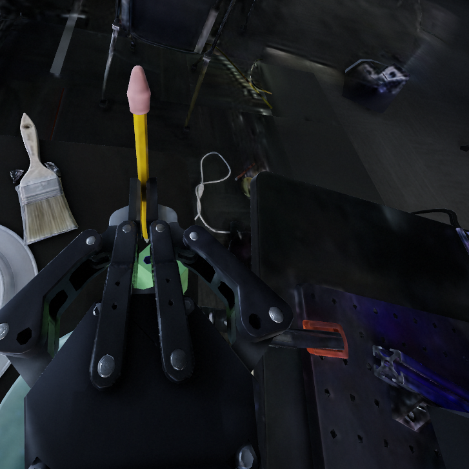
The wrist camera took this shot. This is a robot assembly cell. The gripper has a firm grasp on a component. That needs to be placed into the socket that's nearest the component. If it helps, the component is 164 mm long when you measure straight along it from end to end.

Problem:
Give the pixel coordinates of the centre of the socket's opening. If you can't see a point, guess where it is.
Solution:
(148, 259)

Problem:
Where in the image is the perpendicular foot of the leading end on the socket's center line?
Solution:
(147, 243)

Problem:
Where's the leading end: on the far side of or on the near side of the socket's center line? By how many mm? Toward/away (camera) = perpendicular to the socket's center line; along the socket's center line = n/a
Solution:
0.1 mm to the far side

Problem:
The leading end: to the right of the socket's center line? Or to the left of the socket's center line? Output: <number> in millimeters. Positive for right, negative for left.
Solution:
0.0

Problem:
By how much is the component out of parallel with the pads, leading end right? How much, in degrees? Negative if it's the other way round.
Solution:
1

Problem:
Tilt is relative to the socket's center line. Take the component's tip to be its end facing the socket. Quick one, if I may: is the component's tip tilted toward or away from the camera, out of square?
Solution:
Away

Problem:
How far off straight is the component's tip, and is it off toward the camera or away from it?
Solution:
12°, away from the camera

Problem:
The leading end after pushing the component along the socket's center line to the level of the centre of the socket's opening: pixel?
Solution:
(148, 259)

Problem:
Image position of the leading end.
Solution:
(147, 243)

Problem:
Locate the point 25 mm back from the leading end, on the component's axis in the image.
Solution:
(146, 228)

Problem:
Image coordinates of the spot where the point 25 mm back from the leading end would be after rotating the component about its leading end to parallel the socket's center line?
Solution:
(145, 224)
